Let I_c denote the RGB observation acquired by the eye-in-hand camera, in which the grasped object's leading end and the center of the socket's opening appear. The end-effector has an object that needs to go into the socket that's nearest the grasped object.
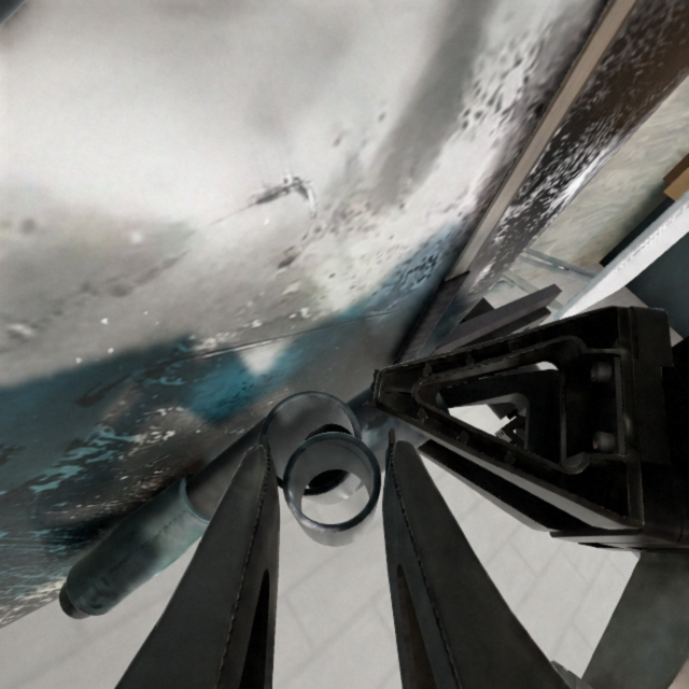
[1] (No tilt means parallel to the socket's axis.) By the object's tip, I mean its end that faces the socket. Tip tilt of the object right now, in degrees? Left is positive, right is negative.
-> +3.4°
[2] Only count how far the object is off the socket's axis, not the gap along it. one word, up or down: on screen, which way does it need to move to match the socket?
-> up
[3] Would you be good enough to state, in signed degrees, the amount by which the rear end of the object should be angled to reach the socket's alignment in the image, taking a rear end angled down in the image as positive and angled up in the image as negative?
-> +7.9°
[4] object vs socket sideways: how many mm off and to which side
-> 7.7 mm, right
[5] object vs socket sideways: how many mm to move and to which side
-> 7.7 mm, left
